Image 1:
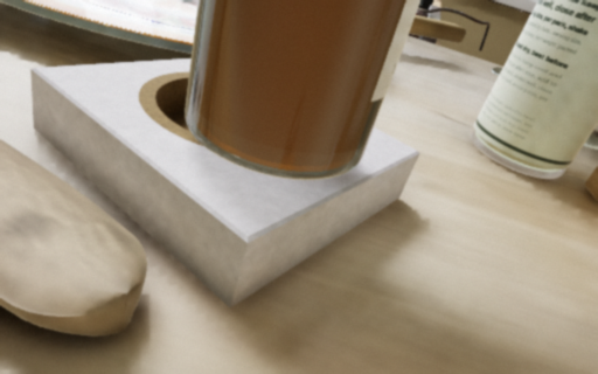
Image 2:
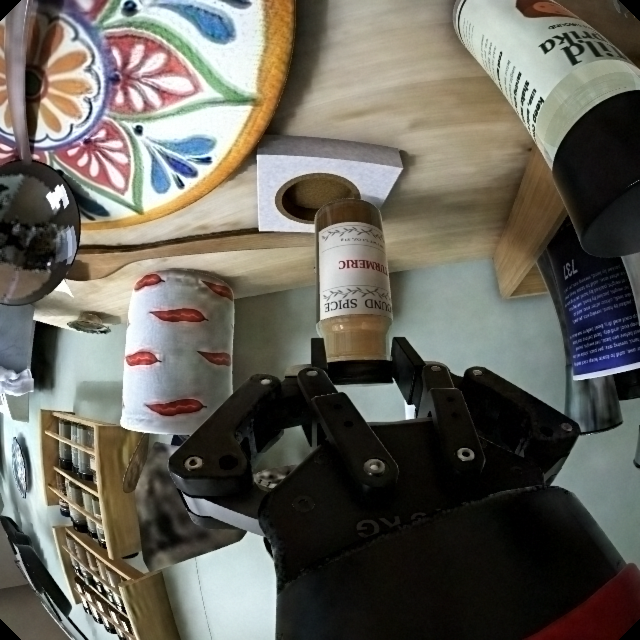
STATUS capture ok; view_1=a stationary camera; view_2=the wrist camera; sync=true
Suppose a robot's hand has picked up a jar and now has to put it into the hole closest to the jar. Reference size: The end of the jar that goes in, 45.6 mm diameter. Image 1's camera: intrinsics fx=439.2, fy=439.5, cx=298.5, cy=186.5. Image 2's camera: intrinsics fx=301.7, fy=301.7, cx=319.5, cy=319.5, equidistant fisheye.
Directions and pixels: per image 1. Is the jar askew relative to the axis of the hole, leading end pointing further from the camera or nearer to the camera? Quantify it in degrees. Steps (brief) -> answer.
If it were straight, the jar would be seen about 65° from end-on
It's seen about 65° from end-on
Its rear end leans 65 - 65 = 0°
=> 0 degrees

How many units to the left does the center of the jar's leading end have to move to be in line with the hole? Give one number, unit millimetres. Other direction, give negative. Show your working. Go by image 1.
Leading end at (274, 136), hole at (238, 109)
Gap along the axis ≈ 4.2 mm
Pushed straight in, it lands at (271, 150)
Its miss has a component of 41.2 px to the right
Scale that way ≈ 3.61 px/mm
Offset = 41.2 / 3.61 = 11.4 mm
=> 11.4

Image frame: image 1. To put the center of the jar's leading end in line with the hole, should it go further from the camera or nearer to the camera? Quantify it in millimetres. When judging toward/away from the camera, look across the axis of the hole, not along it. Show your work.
Image 1: leading end at (274, 136), hole at (238, 109)
Image 2: leading end at (347, 216), hole at (317, 201)
Let g be the gap along the axis, d the offset away from image 1's camera, and s the offset to the right in image 1
s ≈ 11.4 mm
In image 1 it looks -4.5 mm out along the axis: 0.92 g + 0.39 d - 0.02 s = -4.5
In image 2 it looks 11.2 mm out along the axis: 0.79 g - 0.54 d - 0.29 s = 11.2
Solving: g = 4.2 mm, d = -20.8 mm
=> Further, 20.8 mm

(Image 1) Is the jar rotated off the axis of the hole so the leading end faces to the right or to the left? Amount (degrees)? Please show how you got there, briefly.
Leading end at (274, 136)
30 mm back along its center line: (304, 15)
If it were straight, that would be at (306, 16)
The difference has a component of 2.7 px to the left
At about 4.53 px/mm, that's 2.7 / 4.53 = 0.6 mm
Its rear end leans asin(0.6 / 30) = 1° that way, so its leading end points to the right
=> Right, 1 degree
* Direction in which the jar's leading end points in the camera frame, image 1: [-0.24, 0.83, 0.50]
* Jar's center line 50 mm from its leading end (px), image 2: (352, 283)
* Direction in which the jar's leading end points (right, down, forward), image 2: [-0.02, -0.97, 0.26]
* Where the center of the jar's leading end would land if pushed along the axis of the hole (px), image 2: (347, 211)

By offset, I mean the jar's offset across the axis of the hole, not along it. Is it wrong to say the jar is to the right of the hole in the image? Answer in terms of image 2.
No

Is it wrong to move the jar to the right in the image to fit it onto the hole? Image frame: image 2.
Yes
